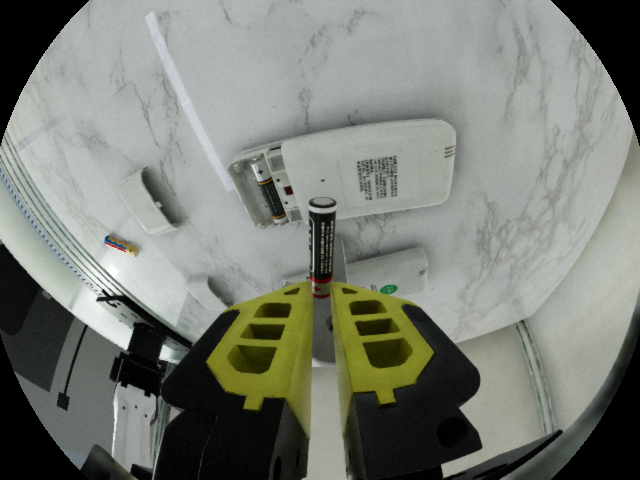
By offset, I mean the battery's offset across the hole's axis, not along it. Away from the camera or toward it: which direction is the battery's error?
Away from the camera.
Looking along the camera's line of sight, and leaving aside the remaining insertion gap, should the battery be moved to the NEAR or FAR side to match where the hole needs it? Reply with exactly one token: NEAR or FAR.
NEAR
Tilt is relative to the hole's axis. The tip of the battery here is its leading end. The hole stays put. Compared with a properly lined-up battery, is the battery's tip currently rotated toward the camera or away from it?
The tip is rotated 11° toward the camera.
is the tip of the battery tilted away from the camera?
no
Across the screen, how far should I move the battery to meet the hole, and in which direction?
1.5 mm to the right
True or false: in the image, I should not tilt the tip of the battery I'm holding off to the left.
True
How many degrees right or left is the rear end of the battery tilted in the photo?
16° right.
